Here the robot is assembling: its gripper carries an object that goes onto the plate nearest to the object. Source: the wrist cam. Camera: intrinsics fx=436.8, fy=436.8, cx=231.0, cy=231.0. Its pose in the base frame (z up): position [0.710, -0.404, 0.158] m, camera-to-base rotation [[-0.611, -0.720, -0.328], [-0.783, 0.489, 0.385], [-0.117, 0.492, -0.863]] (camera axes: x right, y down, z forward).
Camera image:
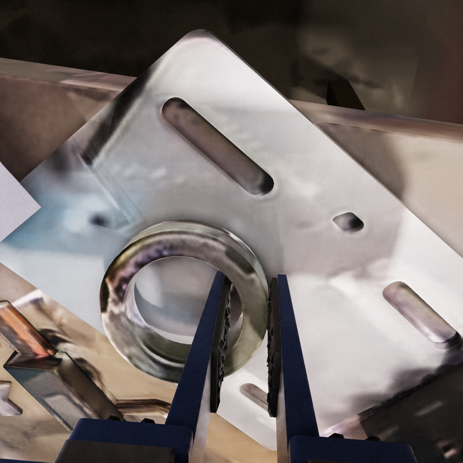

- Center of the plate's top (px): x=249, y=287
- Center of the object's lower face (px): x=188, y=295
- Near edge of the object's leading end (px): x=204, y=221
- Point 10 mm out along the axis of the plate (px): x=247, y=301
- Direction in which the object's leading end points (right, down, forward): [0.07, -0.31, 0.95]
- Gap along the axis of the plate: 8.7 mm
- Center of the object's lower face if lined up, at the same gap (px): x=247, y=299
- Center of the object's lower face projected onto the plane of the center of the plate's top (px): x=192, y=283

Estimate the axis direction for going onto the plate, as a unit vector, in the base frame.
[0.00, 0.00, -1.00]

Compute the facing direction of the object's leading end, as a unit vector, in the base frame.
[-0.13, 0.16, -0.98]

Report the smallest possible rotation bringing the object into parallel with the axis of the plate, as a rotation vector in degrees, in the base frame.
[-9, -8, 0]

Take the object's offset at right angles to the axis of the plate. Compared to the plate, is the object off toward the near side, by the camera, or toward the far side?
Toward the far side, 5.1 mm.

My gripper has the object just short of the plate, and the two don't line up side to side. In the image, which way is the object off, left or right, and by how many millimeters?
Left, 24.7 mm

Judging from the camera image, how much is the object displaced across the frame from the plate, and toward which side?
24.7 mm toward the left

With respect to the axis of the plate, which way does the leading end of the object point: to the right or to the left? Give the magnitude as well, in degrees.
0°

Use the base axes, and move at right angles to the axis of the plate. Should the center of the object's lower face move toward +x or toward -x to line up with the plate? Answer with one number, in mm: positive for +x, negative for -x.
-15.4

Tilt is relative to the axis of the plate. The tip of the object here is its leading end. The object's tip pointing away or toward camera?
away
